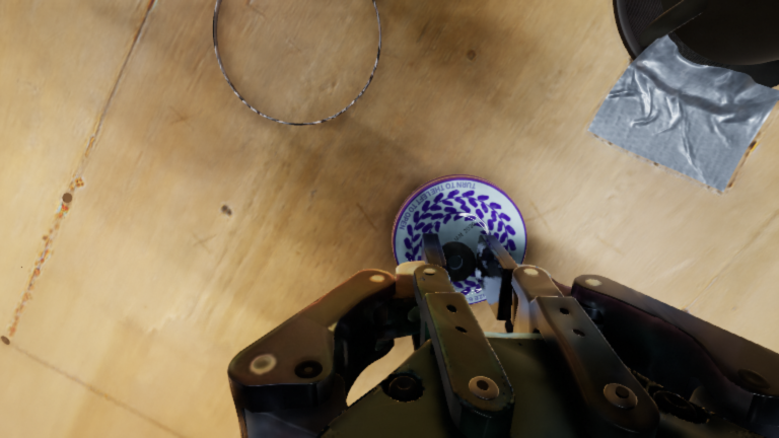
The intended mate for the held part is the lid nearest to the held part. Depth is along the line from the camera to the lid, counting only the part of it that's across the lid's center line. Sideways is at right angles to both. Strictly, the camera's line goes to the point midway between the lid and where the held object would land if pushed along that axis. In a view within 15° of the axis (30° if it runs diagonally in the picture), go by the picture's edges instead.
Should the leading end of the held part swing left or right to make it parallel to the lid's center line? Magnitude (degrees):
3 deg right
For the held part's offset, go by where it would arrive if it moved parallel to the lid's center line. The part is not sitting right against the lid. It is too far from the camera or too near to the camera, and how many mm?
Too far from the camera, by 5.8 mm.
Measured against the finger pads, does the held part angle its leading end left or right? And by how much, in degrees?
Unclear from this view: somewhere between 42 deg left and 6 deg right. I'd look again from closer, or from another side.
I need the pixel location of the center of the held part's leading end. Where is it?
[454, 260]
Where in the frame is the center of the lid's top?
[458, 243]
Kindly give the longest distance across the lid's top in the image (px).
105
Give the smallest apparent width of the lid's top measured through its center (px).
99
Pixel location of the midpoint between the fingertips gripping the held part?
[455, 253]
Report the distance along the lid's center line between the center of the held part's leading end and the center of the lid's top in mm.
5.4 mm
